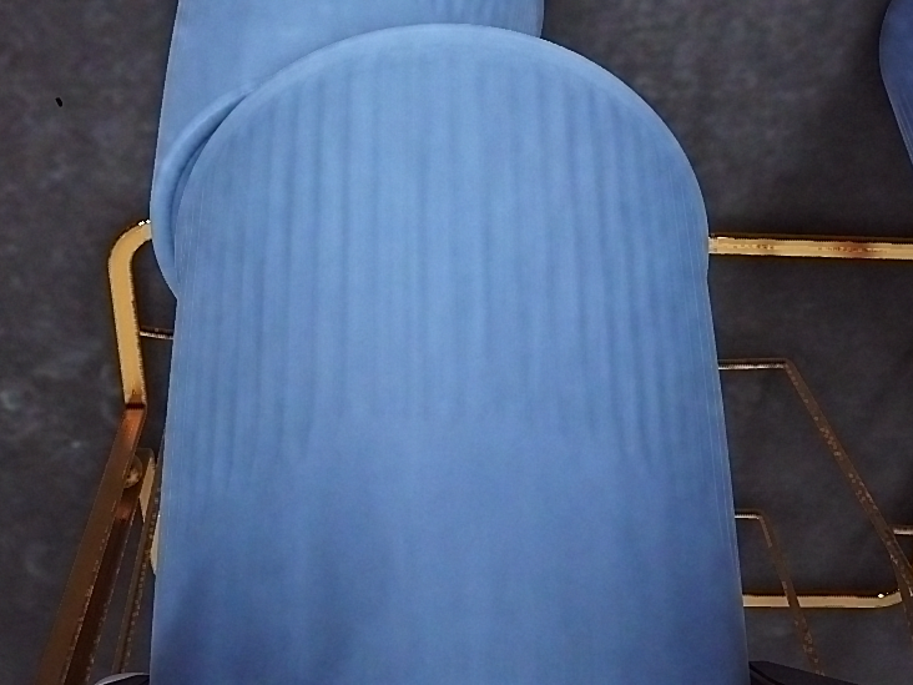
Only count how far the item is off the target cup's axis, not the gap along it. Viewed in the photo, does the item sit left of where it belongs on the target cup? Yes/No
No
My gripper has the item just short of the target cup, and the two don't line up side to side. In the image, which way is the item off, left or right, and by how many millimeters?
Right, 19.4 mm
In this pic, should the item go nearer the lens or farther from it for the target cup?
Nearer
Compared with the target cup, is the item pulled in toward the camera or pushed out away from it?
Pushed out
